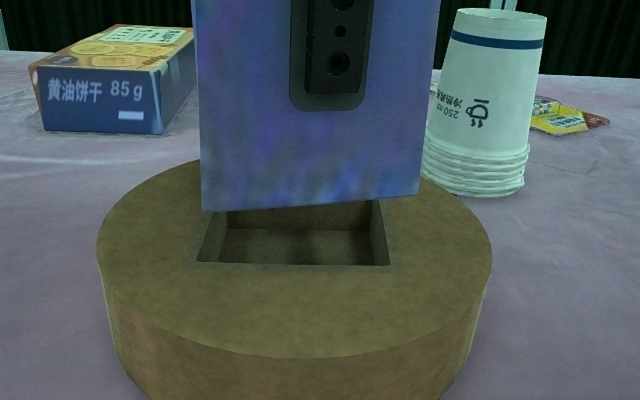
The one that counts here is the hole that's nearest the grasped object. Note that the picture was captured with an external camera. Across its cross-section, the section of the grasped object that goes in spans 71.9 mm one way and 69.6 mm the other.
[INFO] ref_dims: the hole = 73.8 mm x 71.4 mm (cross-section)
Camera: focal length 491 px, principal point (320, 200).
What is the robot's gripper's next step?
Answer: Roll the grasped object 11.3 degrees clockwise, as seen from its top. Move the grasped object 14.3 mm away from the camera. Then guide it straight in.
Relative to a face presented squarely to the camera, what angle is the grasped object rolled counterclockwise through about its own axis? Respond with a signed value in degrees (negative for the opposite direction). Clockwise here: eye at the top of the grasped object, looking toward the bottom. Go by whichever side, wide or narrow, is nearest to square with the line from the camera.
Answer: 10.6
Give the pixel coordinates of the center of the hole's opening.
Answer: (299, 217)
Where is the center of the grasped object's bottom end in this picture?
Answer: (300, 162)
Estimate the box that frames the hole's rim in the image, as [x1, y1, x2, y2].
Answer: [195, 178, 396, 269]
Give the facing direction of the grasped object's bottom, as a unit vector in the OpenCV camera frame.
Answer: [-0.04, 0.88, 0.47]
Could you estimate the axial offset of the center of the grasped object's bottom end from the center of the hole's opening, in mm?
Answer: 31.7 mm
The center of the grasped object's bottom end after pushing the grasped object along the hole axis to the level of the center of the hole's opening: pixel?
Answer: (297, 234)
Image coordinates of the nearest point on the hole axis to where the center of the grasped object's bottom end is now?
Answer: (301, 148)
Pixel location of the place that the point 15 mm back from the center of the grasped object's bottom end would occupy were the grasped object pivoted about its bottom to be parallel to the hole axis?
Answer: (301, 124)
